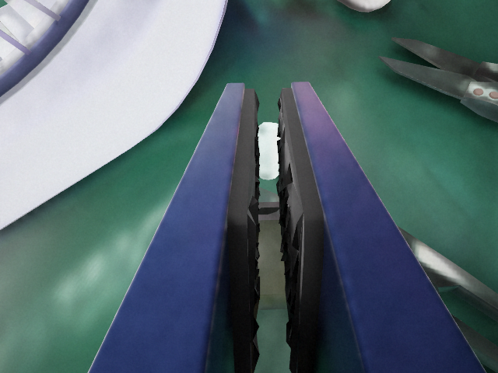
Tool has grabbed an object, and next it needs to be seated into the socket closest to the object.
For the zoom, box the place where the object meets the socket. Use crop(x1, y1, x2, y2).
crop(190, 70, 360, 240)
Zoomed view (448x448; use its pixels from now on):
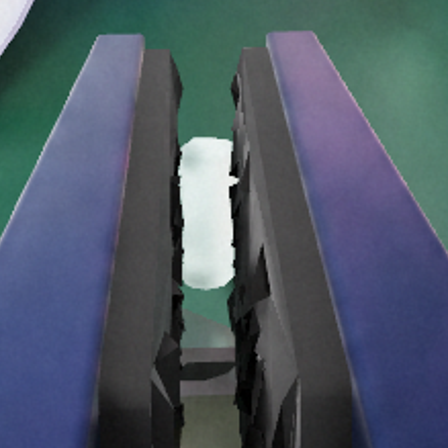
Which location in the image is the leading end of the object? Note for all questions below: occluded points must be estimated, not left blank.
(209, 285)
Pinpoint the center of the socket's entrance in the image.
(208, 371)
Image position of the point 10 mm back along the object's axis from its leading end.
(209, 176)
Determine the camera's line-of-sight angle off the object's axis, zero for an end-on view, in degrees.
63
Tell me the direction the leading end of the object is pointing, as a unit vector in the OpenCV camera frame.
[0.02, 0.88, 0.47]
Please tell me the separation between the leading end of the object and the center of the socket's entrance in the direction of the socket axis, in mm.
9.6
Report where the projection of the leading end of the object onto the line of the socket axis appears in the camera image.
(207, 276)
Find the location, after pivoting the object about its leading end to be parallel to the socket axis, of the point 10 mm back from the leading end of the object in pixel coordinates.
(209, 175)
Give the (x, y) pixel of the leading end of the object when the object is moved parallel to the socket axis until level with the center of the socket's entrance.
(210, 381)
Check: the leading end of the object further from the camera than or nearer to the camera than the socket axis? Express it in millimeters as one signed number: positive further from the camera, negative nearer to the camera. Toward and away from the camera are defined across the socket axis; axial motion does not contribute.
-1.8
